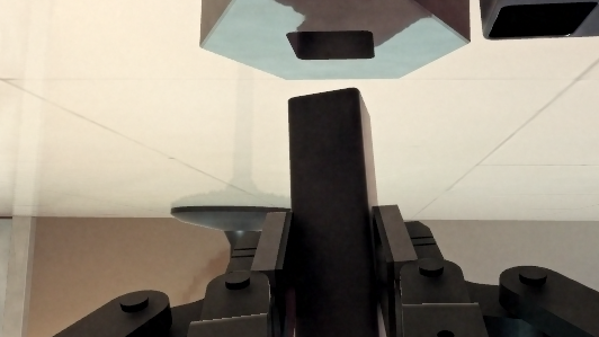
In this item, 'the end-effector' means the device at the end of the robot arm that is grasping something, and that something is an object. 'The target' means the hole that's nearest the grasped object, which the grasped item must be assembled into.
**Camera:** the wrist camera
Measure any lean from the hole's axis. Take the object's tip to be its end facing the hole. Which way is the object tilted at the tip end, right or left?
Left
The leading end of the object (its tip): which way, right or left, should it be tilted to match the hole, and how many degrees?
Right, 4°
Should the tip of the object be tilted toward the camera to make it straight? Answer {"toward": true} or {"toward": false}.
{"toward": true}
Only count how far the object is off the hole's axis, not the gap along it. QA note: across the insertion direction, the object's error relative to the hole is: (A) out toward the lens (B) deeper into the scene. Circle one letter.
A
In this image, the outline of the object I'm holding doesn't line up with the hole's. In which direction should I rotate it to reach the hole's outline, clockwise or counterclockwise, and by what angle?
Clockwise, 8°.
